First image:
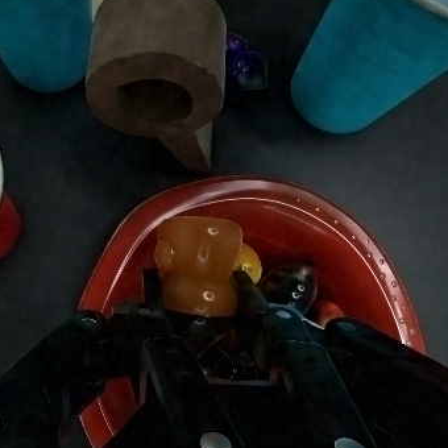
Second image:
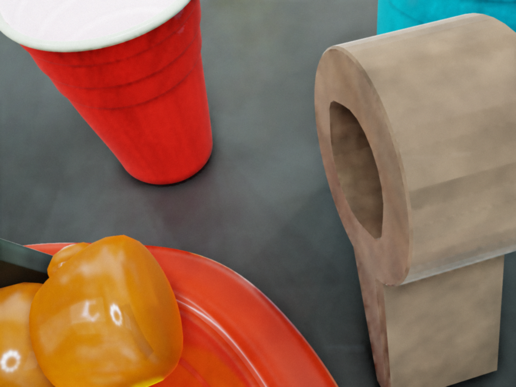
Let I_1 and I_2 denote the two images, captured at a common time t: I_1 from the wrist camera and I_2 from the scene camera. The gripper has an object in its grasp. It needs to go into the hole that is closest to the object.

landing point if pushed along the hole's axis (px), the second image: (392, 229)
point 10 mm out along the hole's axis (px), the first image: (151, 121)

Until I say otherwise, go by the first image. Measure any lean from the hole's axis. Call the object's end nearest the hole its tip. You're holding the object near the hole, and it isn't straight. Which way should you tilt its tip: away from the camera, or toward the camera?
away

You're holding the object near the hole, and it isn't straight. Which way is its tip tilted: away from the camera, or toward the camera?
toward
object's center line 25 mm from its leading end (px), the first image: (195, 274)
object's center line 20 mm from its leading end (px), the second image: (84, 328)
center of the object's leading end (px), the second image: (161, 294)
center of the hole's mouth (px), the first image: (152, 103)

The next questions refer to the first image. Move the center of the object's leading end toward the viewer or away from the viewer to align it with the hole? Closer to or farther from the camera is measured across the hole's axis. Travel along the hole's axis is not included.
away

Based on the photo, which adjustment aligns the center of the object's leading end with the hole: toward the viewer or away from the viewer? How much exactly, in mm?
away, 1 mm
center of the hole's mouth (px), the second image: (353, 168)
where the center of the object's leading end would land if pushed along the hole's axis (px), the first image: (203, 102)

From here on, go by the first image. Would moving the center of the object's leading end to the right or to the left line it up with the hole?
left

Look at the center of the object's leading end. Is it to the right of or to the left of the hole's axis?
right

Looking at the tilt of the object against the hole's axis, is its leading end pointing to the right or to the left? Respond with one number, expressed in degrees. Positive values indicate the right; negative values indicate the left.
0
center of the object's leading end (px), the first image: (198, 217)
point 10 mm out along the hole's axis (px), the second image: (320, 178)
